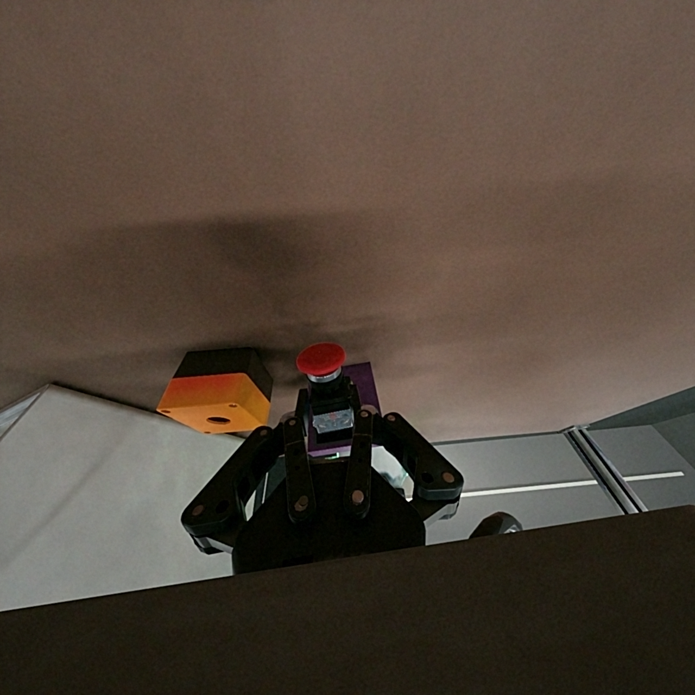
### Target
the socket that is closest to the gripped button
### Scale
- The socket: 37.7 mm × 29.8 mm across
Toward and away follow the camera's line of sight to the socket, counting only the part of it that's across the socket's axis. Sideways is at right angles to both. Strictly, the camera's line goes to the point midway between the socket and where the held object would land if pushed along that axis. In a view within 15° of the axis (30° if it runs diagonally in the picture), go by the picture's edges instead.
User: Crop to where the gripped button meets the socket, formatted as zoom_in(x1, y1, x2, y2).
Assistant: zoom_in(270, 340, 400, 470)
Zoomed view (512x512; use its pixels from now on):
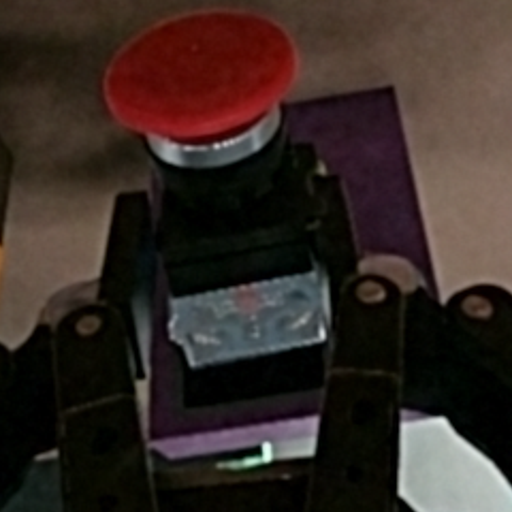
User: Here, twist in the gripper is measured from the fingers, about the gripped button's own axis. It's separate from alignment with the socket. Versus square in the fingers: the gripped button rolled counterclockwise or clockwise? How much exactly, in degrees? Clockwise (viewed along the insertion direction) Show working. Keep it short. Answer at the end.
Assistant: Across its leading end, its midline runs from (190, 323) to (316, 299)
Square in the fingers, that would run from (190, 320) to (316, 301)
So it's rolled about 3° counterclockwise
Answer: counterclockwise, 3°
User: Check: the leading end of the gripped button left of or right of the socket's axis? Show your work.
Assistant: Leading end at (253, 311), socket at (250, 339)
Gap along the axis ≈ 19.0 mm
Pushed straight in, it lands at (267, 334)
Its miss has a component of 16.8 px right
Scale that way ≈ 3.81 px/mm
Offset = 16.8 / 3.81 = 4.4 mm
Answer: right
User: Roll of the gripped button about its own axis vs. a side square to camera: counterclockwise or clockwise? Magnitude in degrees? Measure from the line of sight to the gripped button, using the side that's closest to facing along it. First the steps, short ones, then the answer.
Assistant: Across its leading end, its midline runs from (190, 323) to (316, 299)
Square to the camera, that would run from (191, 327) to (315, 295)
So it's rolled about 4° clockwise
Answer: clockwise, 4°
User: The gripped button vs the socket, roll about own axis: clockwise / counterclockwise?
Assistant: counterclockwise
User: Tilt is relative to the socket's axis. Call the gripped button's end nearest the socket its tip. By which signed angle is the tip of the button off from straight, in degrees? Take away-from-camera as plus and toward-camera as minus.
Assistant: -17°
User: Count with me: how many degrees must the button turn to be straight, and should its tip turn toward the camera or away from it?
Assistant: 17 degrees, away from the camera.
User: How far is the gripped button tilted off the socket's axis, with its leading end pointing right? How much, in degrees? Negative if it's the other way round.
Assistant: -12
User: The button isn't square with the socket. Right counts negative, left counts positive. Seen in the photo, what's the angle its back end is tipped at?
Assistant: -12°
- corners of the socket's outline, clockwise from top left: (181, 296), (313, 275), (326, 387), (183, 409)
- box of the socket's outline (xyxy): [181, 275, 326, 409]
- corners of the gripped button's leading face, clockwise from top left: (189, 279), (307, 256), (326, 347), (192, 373)
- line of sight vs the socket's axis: 20°
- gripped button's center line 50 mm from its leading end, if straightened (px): (207, 230)
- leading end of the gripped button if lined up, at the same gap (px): (236, 317)
